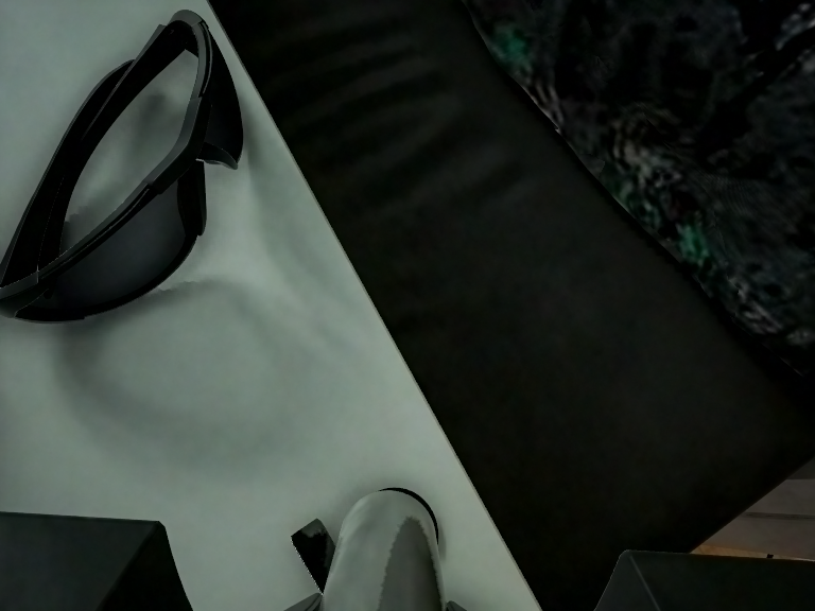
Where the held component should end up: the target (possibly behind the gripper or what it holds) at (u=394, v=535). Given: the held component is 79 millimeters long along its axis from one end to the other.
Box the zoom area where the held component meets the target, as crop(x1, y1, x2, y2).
crop(230, 391, 450, 611)
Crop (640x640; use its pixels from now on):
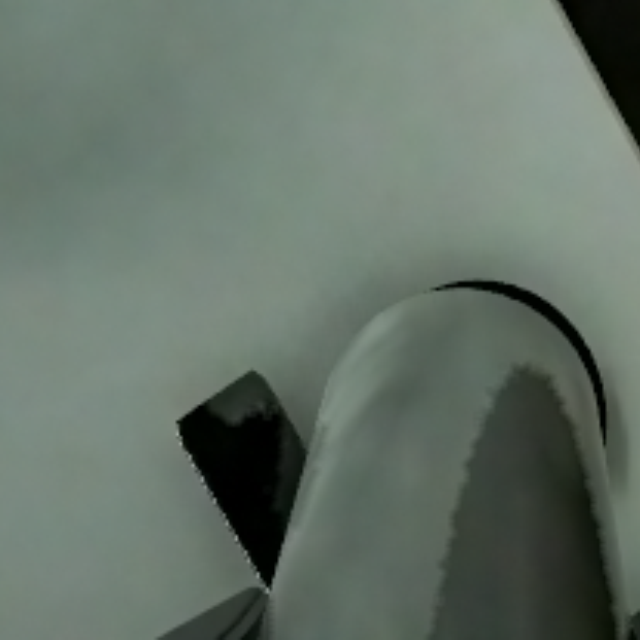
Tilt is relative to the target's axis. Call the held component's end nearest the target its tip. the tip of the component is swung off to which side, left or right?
right
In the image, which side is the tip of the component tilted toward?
Right
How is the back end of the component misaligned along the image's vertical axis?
Tilted down
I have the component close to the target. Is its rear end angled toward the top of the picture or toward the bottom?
Bottom
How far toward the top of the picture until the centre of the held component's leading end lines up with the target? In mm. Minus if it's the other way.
0
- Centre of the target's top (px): [478, 420]
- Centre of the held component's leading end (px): [459, 428]
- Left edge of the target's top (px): [344, 422]
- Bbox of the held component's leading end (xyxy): [319, 288, 598, 568]
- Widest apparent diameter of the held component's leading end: 281 px
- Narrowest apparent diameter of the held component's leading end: 277 px
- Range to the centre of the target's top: 21.3 cm
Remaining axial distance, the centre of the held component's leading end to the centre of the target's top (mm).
Can't tell exactly from nearly end-on: about 7 to 29 mm. A side view would help.
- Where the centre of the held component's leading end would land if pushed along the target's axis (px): [440, 420]
